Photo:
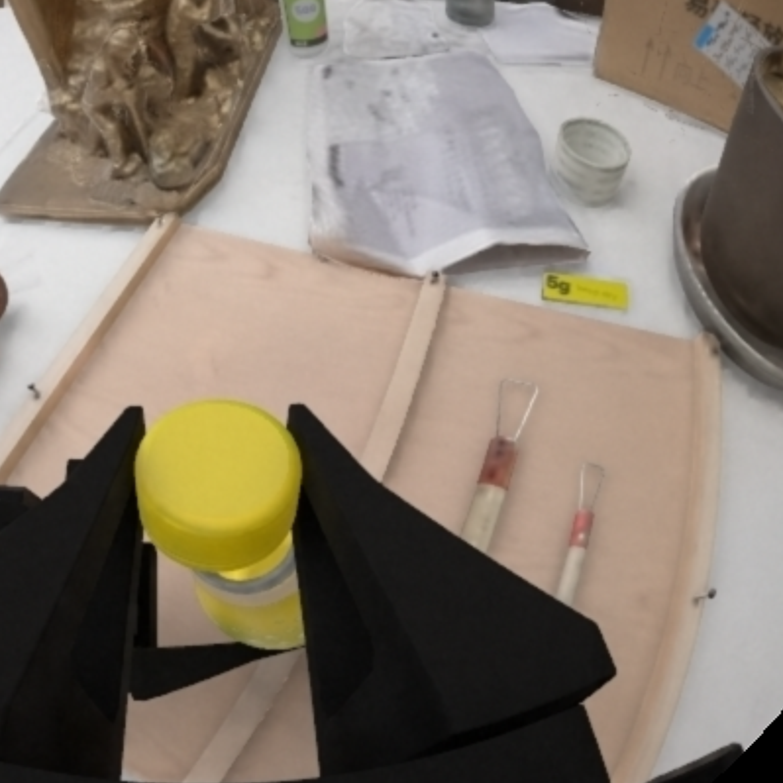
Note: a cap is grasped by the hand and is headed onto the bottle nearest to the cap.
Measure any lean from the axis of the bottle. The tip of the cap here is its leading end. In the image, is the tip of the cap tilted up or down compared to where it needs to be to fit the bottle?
down

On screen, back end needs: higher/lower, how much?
Lower, 14°

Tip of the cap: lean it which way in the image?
Right

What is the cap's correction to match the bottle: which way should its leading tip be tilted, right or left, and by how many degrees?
Right, 12 degrees

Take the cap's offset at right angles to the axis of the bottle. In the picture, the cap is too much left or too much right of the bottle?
Too much left

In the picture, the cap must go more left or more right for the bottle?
More right

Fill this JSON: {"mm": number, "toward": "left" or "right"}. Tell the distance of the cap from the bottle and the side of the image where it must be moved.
{"mm": 3, "toward": "right"}

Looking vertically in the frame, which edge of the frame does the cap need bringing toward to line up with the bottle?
The bottom edge

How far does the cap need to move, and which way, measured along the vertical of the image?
5 mm toward the bottom
